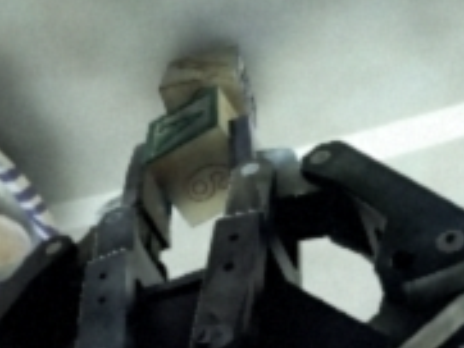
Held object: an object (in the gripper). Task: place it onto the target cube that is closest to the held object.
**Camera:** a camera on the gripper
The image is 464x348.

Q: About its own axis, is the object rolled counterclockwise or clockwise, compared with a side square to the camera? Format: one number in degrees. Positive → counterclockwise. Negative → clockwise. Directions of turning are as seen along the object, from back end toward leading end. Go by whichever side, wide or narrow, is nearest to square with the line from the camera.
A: 34
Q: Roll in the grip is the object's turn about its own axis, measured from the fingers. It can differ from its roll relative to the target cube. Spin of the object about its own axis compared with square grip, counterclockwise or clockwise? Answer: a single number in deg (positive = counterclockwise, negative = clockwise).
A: 8
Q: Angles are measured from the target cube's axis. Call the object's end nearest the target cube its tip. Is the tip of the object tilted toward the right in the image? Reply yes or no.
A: no
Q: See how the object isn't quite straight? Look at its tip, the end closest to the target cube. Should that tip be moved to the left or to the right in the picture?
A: Right
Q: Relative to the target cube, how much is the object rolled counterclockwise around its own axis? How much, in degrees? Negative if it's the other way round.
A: 16
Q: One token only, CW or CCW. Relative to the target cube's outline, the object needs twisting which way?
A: CW
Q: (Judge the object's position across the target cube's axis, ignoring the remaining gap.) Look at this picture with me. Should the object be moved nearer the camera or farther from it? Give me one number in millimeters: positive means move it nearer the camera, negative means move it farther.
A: +5.8 mm
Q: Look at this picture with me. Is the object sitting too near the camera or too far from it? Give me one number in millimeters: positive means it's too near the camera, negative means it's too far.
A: -5.8 mm
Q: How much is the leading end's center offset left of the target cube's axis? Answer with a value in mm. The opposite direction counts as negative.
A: 0.2
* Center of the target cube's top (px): (208, 115)
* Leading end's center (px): (204, 135)
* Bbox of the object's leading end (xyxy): [148, 83, 259, 181]
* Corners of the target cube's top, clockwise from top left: (157, 87), (237, 68), (257, 141), (181, 157)
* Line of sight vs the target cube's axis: 27°
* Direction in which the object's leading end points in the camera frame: [0.02, -0.41, 0.91]
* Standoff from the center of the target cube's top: 5.4 mm
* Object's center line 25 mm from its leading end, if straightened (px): (198, 170)
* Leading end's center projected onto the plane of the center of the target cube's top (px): (205, 128)
